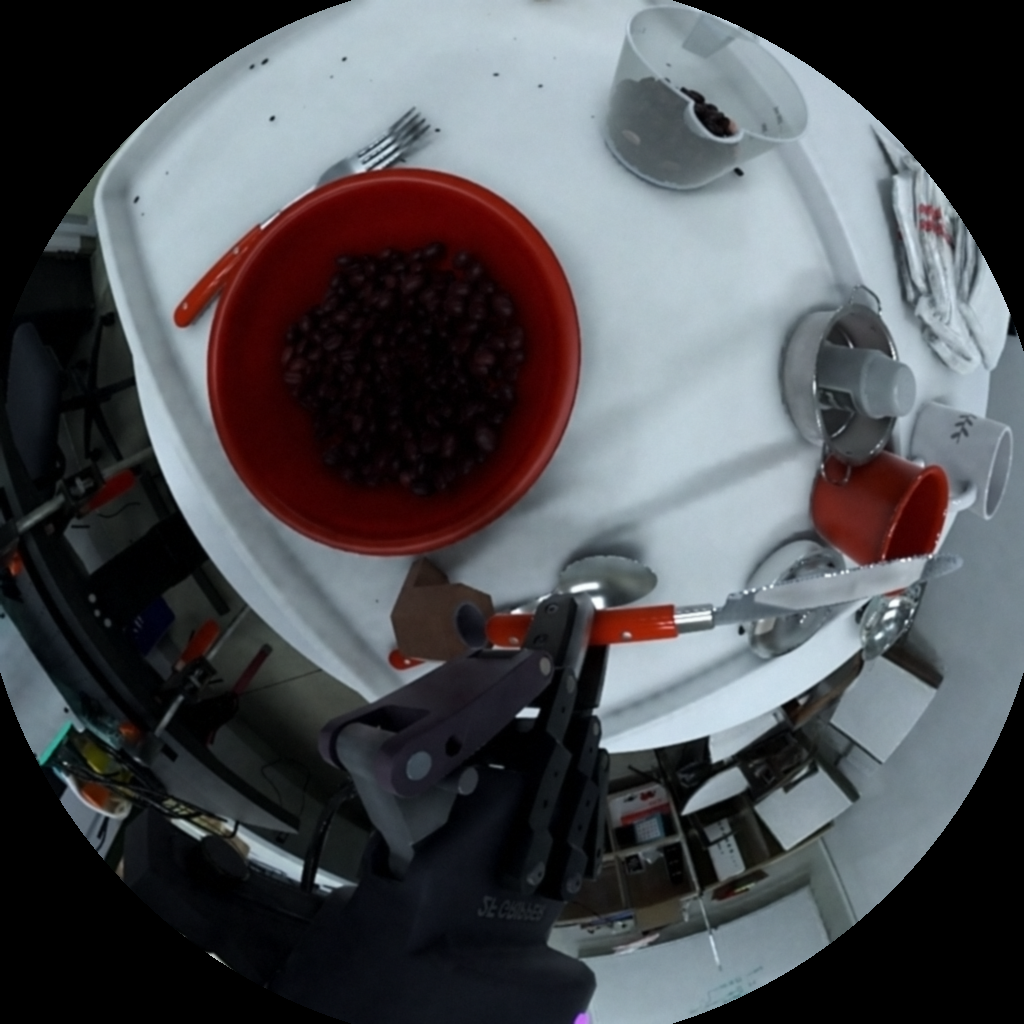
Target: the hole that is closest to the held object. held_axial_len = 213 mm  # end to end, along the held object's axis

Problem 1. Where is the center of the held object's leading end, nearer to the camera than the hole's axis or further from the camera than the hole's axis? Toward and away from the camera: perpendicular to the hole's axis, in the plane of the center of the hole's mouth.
Further

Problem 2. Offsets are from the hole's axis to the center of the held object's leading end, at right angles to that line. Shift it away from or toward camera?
Toward

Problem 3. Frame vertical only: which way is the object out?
Toward the bottom

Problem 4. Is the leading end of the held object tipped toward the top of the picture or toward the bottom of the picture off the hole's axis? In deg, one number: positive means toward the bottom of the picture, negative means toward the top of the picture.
0

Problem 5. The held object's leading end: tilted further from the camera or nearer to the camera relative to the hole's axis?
Nearer

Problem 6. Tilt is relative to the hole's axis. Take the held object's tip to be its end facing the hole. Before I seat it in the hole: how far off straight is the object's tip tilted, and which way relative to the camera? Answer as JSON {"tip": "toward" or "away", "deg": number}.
{"tip": "toward", "deg": 4}

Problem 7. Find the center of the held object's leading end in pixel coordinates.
(488, 631)

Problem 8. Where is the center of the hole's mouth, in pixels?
(472, 626)

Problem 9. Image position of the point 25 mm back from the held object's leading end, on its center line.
(534, 630)

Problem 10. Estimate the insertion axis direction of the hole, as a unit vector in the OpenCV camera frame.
[-0.80, 0.20, 0.57]

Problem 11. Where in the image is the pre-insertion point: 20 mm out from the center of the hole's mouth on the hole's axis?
(506, 626)

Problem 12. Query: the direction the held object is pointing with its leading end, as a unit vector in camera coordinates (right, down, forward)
[-0.84, 0.18, 0.51]

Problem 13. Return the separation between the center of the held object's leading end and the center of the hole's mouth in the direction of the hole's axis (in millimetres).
2.6 mm

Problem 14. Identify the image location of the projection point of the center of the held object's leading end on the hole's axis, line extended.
(476, 626)

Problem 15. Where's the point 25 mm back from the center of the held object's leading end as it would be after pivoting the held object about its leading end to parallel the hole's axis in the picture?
(532, 630)

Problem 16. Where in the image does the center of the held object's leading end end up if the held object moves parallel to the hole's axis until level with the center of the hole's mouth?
(484, 631)
